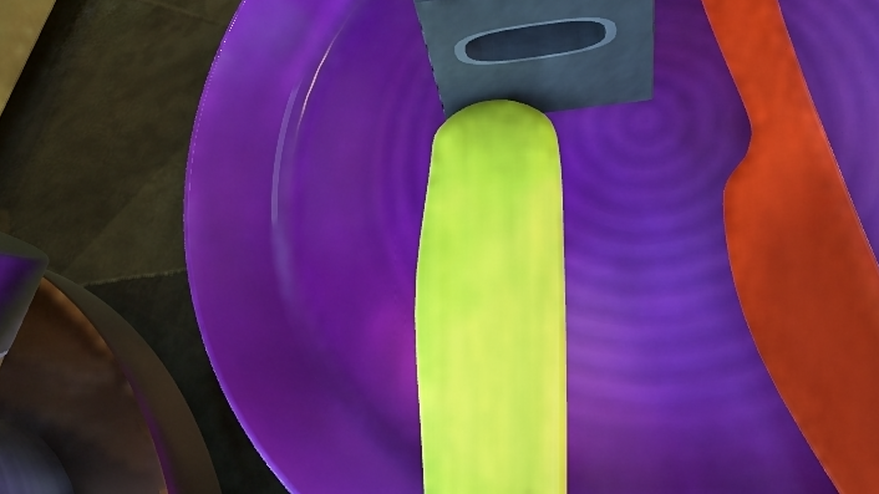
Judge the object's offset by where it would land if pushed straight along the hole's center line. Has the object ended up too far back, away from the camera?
Yes
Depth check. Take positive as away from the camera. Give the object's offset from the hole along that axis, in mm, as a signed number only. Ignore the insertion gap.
+11.8
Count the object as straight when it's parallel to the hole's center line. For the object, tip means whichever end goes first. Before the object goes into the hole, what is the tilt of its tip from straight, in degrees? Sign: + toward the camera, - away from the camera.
-5°
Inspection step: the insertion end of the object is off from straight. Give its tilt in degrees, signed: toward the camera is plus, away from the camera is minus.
-5°
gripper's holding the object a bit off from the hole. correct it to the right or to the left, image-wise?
to the right
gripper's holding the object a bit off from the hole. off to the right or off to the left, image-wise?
to the left
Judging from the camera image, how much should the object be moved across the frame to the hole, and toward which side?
7.5 mm toward the right
